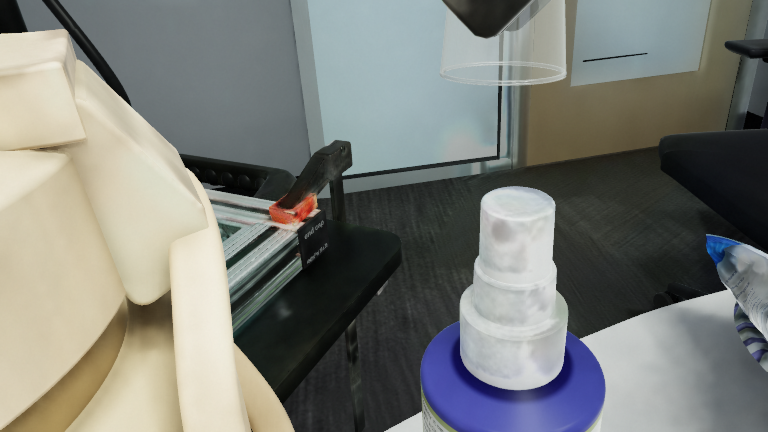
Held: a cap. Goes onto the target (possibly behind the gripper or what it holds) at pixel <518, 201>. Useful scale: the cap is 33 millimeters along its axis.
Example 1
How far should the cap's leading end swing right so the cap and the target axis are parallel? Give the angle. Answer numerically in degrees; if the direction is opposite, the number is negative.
1

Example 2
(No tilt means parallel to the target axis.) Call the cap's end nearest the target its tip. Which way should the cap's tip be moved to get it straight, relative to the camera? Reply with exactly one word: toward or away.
away

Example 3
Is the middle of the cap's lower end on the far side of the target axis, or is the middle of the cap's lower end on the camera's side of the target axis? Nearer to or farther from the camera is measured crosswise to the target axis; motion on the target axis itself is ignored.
far side

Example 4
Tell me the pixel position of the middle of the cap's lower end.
(501, 74)

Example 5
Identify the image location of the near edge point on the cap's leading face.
(500, 86)

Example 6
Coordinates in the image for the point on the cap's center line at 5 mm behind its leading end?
(502, 51)

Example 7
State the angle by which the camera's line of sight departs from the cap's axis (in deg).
81°

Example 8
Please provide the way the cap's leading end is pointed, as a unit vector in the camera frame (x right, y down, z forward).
[0.03, 0.92, 0.38]

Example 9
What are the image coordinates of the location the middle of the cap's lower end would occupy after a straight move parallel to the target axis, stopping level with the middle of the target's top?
(498, 195)
